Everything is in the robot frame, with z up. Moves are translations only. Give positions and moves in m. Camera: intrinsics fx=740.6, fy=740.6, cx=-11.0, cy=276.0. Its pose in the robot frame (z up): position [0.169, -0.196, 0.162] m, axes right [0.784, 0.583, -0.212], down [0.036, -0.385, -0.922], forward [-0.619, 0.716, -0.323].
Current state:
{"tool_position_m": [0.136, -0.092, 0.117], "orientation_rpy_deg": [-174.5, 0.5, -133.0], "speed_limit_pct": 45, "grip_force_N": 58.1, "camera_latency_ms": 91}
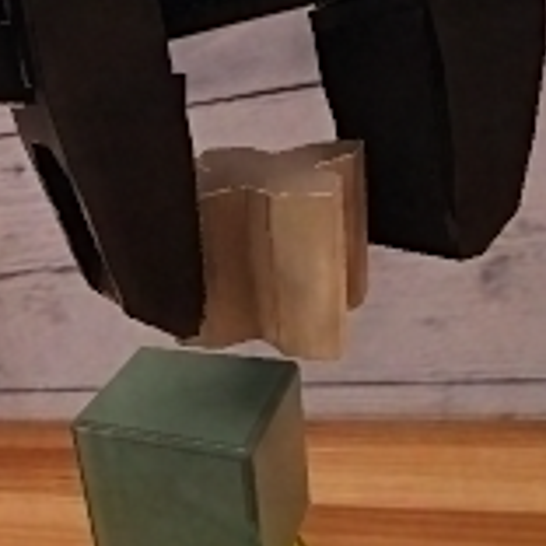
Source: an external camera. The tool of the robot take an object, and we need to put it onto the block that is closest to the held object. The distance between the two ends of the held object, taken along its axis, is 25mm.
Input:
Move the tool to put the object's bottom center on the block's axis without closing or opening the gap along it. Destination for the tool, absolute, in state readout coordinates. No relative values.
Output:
[0.124, -0.102, 0.117]

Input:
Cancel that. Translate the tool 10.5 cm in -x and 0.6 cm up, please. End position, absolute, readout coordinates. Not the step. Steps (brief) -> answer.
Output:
Now at [0.136, -0.092, 0.117]
Move by [-0.105, 0.000, 0.006]
x: 0.136 - 0.105 = 0.031
y: -0.092 + 0.000 = -0.092
z: 0.117 + 0.006 = 0.123
Final answer: [0.031, -0.092, 0.123]

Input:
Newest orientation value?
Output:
[-174.5, 0.5, -133.0]
